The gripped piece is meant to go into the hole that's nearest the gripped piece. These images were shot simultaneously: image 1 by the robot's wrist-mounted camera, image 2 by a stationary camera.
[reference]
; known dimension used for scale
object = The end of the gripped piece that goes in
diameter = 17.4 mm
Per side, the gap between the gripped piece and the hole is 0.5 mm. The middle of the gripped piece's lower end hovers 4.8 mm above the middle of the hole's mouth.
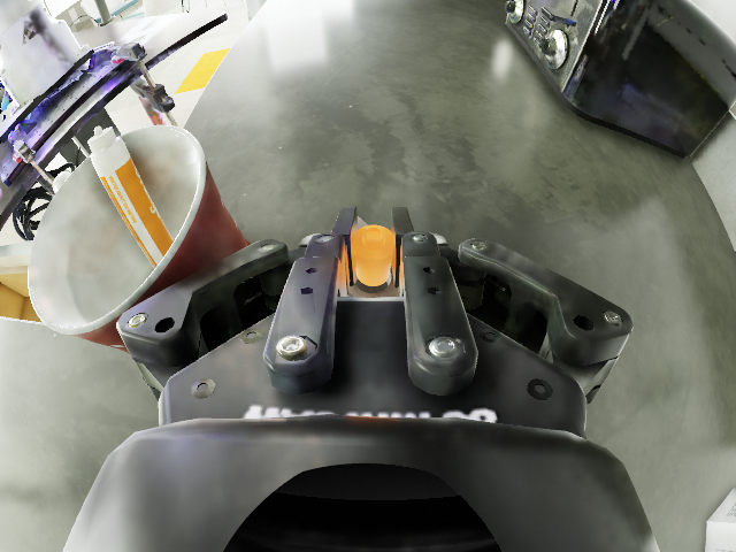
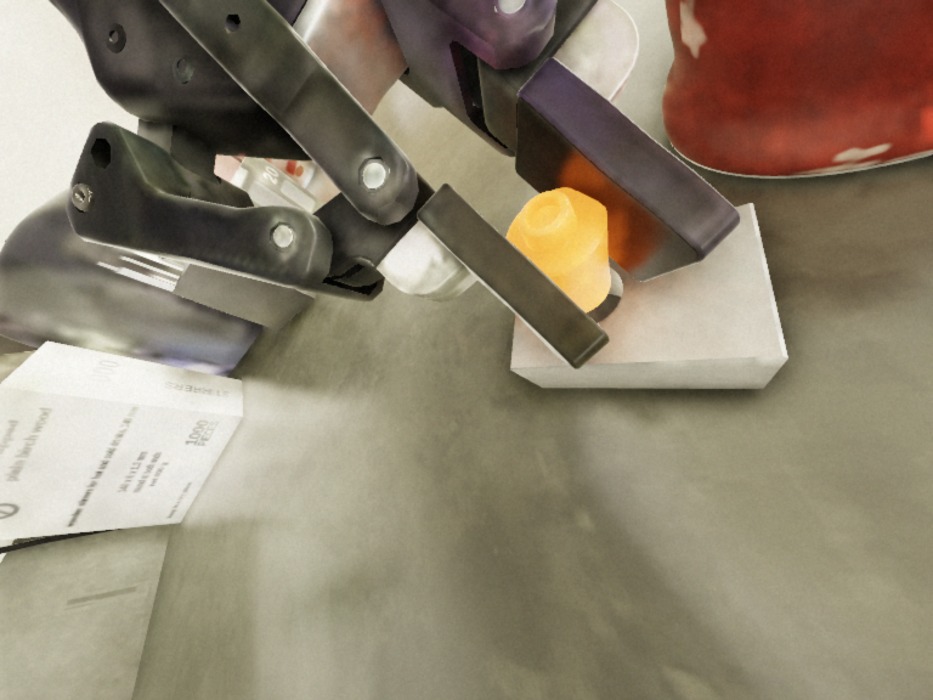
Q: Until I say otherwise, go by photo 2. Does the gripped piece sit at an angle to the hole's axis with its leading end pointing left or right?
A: Left
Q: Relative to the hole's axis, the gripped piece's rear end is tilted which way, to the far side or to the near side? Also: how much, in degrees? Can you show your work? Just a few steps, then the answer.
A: If it were straight, the gripped piece would be seen about 36° from end-on
It's seen about 29° from end-on
Its rear end leans 36 - 29 = 7° to the near side, so its leading end points to the far side
So: 7° to the near side
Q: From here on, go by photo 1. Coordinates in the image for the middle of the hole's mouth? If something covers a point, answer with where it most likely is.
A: (372,275)
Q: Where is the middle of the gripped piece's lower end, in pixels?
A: (372,272)
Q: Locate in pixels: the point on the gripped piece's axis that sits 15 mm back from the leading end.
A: (373,252)
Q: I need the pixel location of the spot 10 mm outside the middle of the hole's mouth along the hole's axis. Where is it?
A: (372,266)
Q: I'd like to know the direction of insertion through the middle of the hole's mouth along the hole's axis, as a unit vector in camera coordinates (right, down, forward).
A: [-0.02, 0.41, 0.91]
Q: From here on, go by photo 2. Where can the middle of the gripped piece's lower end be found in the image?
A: (576,286)
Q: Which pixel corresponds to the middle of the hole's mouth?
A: (583,295)
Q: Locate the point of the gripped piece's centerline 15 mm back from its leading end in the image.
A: (561,254)
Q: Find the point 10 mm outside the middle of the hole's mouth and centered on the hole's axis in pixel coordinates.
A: (570,275)
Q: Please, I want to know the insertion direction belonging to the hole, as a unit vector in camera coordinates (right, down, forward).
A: [0.61, 0.32, 0.73]
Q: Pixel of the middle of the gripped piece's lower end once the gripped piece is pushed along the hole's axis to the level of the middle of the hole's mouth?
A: (581,295)
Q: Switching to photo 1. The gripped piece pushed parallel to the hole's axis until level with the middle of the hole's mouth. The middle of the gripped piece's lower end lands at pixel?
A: (372,276)
